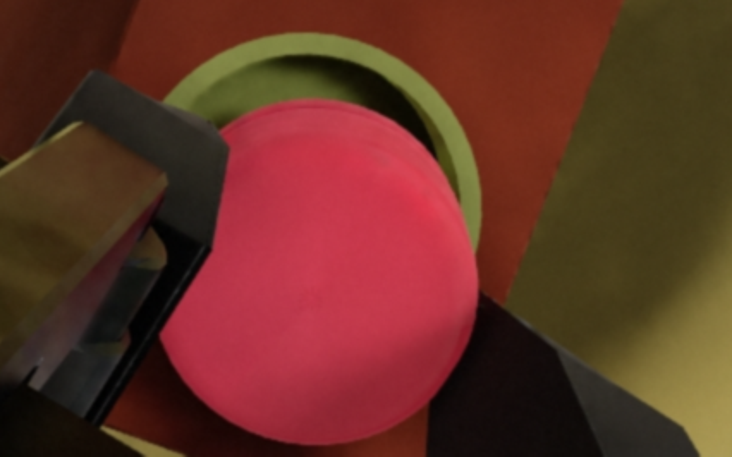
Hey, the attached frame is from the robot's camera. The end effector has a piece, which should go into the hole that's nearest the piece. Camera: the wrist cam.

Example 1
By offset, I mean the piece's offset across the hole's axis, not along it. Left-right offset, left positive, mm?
-0.7 mm

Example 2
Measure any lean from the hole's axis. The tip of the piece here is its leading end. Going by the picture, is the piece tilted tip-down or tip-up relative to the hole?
tip-up

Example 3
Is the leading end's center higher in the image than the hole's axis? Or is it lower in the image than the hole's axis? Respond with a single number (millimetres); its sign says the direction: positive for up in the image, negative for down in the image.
-2.3

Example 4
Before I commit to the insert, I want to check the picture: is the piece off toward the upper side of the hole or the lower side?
It's off toward the lower side in the picture.

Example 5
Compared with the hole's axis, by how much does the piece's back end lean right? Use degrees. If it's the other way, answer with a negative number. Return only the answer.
-6

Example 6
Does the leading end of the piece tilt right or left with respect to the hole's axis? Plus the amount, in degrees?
6° right
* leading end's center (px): (313, 240)
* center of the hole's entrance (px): (303, 211)
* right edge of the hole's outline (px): (460, 210)
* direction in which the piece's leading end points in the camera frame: [0.07, -0.18, 0.98]
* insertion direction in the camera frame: [-0.03, -0.06, 1.00]

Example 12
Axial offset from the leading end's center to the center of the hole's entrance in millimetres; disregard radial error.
Hard to tell from nearly end-on: probably 0 to 7 mm. A look from the side would settle it.
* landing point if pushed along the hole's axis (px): (309, 232)
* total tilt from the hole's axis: 9°
